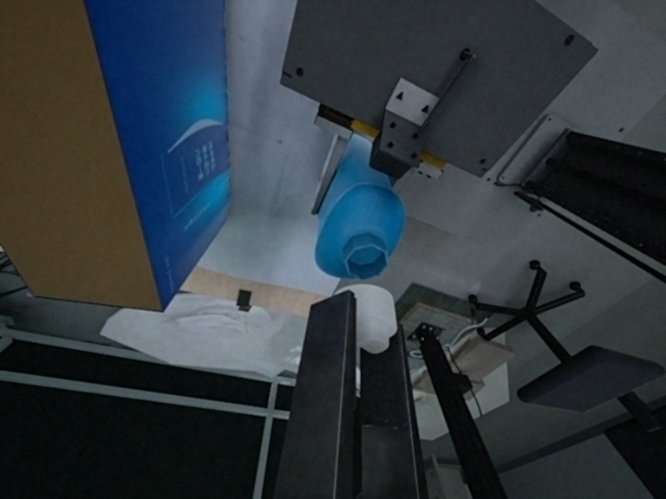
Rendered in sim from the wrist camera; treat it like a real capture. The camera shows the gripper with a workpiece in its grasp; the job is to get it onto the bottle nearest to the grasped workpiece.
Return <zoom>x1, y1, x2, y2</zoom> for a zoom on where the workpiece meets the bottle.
<zoom>270, 200, 450, 380</zoom>
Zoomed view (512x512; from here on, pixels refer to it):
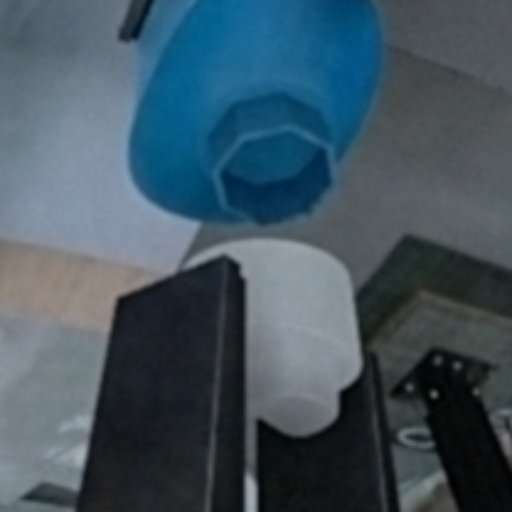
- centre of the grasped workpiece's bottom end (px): [263, 285]
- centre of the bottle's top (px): [275, 178]
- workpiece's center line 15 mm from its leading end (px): [264, 362]
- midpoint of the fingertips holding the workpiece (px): [251, 331]
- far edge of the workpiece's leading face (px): [275, 323]
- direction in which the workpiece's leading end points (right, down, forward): [0.07, -0.76, 0.65]
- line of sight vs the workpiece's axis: 60.8 degrees
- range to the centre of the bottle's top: 14.5 cm
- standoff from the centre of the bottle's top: 20.9 mm
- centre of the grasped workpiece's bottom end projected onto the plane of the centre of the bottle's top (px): [251, 211]
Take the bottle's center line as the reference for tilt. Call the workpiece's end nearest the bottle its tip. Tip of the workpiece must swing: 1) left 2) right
1
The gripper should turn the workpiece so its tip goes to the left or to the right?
So the tip goes to the left.
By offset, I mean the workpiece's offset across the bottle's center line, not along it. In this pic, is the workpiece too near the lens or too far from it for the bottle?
Too far
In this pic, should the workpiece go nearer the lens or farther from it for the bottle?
Nearer
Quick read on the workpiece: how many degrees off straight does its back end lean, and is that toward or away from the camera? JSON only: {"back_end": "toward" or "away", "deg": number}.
{"back_end": "away", "deg": 12.5}
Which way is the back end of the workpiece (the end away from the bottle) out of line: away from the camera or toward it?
Away from the camera
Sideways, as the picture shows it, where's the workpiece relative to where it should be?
Too far left
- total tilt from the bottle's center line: 15.1 degrees
